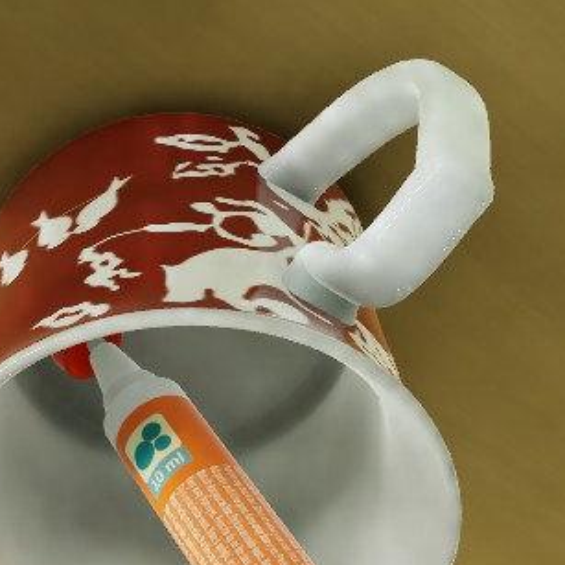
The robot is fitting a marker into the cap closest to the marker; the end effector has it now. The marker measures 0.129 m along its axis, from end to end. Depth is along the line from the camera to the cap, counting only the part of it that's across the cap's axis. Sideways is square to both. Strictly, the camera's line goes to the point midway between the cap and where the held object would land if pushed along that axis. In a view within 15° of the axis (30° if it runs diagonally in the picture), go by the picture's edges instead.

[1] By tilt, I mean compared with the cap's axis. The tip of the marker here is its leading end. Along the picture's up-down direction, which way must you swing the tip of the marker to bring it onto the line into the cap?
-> Downward
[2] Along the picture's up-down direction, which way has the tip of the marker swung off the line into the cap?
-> Upward
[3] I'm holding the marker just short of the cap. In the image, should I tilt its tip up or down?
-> Down
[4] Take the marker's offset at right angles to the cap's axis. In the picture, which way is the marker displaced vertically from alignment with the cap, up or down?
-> Up
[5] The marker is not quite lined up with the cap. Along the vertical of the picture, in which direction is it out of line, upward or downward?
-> Upward
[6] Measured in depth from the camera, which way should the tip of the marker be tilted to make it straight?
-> Toward the camera
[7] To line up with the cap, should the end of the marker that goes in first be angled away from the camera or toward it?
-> toward
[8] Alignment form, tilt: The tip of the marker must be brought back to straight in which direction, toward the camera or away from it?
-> The tip must be brought back 9° toward the camera.
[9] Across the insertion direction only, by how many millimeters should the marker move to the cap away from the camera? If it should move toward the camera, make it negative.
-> +4.4 mm
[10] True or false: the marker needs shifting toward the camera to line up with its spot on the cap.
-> False
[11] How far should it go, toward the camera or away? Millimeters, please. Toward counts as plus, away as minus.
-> -4.4 mm
